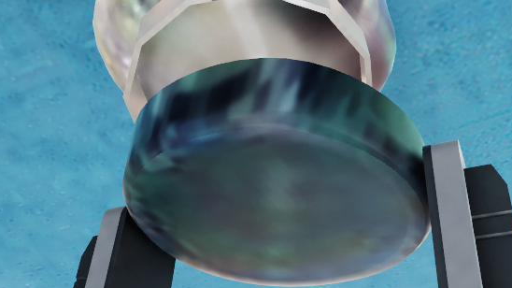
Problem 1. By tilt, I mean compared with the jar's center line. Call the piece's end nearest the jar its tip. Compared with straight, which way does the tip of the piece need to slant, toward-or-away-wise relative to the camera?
Away from the camera

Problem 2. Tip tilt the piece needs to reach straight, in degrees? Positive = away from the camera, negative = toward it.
+11°

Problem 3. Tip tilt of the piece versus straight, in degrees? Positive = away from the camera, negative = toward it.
-11°

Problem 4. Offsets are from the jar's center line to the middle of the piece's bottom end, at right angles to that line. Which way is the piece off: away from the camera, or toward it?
away

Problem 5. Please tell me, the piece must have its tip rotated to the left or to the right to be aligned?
To the left.

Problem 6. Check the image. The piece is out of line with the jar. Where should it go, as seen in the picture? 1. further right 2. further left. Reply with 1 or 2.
2
